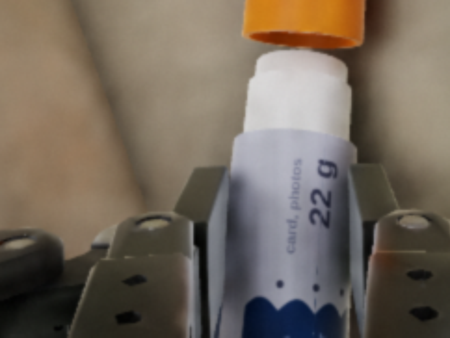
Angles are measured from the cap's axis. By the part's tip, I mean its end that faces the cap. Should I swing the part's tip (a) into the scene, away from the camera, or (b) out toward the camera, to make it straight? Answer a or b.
b
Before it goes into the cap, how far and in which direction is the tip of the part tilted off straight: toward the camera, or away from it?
15.0° away from the camera
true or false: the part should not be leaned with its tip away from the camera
true
